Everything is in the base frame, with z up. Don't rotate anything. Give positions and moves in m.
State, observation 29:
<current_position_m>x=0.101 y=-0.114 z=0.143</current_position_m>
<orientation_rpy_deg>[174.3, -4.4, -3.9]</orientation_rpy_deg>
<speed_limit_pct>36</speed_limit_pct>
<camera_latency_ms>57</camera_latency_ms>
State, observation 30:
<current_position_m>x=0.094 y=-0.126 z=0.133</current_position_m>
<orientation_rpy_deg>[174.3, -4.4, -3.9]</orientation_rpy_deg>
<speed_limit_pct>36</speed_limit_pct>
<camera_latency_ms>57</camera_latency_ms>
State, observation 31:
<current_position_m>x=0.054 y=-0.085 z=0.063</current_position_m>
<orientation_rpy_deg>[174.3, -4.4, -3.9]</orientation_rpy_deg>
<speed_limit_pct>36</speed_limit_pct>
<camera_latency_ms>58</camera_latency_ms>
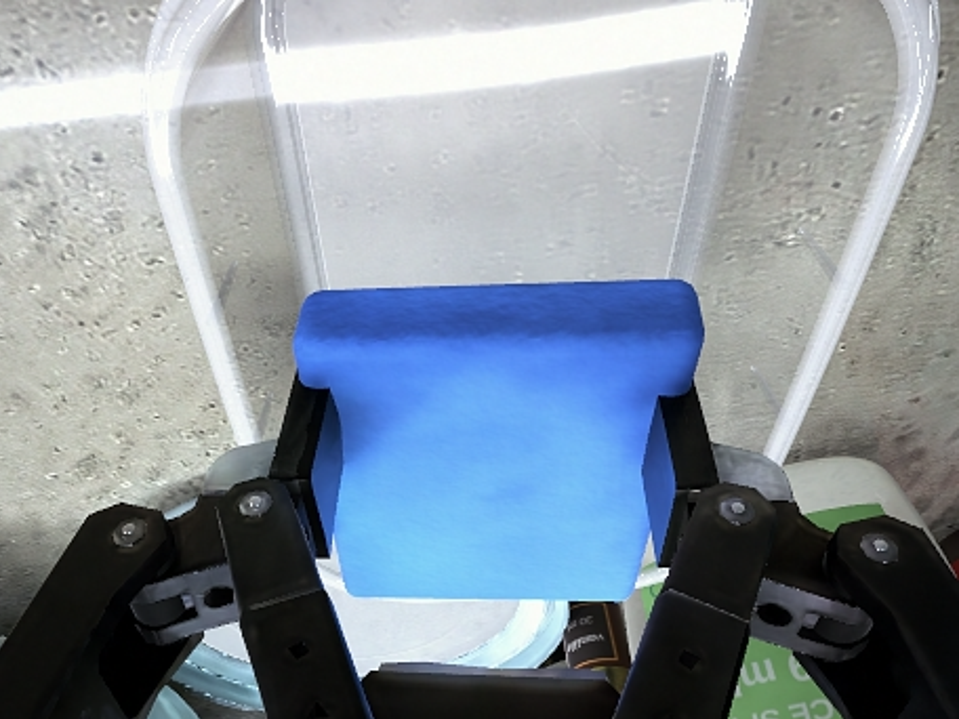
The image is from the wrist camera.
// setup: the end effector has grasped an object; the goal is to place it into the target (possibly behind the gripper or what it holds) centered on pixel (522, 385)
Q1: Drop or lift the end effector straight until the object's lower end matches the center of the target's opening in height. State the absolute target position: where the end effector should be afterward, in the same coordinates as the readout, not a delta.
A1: x=0.054 y=-0.085 z=0.058
